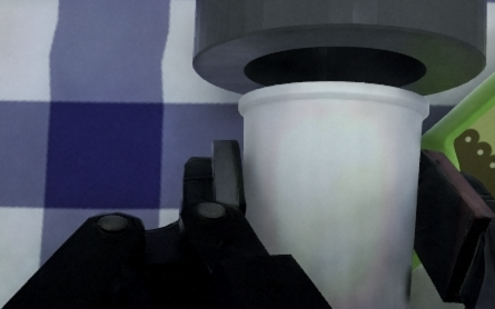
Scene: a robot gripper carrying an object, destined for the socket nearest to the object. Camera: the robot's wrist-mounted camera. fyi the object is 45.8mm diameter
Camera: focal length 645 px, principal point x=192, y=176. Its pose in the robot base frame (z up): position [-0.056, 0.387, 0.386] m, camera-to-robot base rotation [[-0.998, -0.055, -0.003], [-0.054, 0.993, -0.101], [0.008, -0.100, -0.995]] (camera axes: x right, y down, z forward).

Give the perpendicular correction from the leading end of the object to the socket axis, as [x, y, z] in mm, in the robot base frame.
[-1.7, 0.0, -7.7]
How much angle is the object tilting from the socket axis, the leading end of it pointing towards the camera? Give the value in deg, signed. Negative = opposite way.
0
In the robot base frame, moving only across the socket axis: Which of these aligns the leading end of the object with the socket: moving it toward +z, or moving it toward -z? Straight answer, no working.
-z
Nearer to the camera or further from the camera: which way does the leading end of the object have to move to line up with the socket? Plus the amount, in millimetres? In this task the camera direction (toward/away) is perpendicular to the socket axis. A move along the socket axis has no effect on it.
7.9 mm further
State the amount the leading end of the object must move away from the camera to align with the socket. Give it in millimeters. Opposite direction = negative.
+7.9
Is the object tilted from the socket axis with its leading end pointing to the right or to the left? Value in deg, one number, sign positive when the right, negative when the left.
0
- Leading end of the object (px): x=331, y=104
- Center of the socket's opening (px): x=332, y=73
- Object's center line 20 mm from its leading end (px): x=328, y=184
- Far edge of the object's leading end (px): x=330, y=122
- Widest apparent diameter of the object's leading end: 190 px
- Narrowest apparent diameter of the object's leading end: 42 px
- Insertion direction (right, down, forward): [0.05, -0.99, 0.10]
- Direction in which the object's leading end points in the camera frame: [0.06, -0.99, 0.11]
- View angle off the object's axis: 77 degrees
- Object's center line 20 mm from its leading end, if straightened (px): x=328, y=184
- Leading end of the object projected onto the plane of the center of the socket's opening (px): x=332, y=65
